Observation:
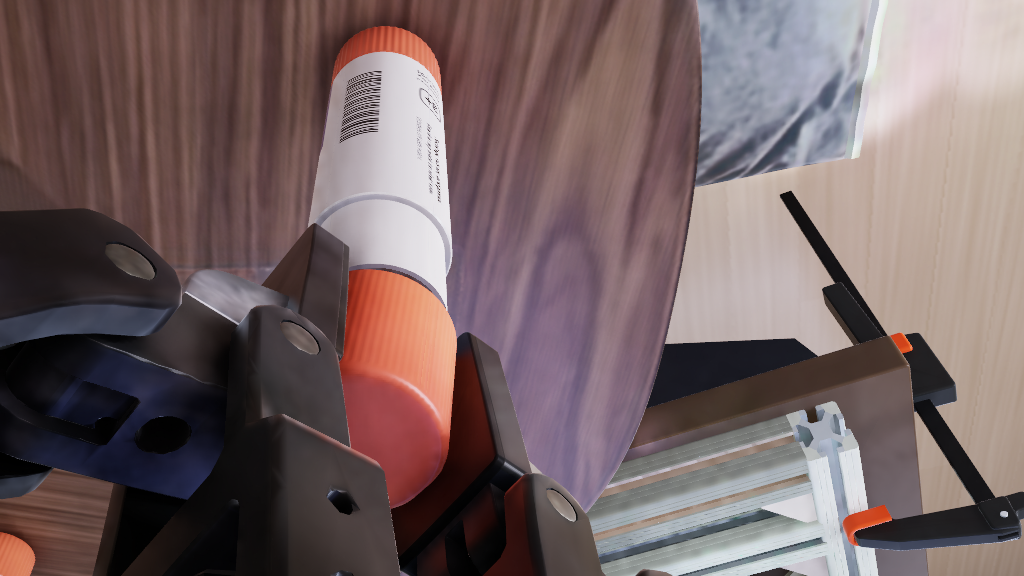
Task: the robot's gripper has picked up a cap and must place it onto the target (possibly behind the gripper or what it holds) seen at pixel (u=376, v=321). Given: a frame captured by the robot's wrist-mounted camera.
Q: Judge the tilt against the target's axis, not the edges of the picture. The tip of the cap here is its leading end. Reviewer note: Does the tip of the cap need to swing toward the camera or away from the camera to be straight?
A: The tip needs to swing 6° toward the camera.
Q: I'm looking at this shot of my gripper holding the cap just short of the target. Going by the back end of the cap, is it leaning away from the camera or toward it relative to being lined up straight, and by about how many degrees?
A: Toward the camera, 6°
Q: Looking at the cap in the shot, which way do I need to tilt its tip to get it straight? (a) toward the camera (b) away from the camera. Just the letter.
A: a
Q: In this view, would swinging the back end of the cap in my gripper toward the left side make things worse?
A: Yes
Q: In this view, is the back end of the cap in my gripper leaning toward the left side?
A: Yes
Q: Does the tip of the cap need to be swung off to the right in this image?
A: No.
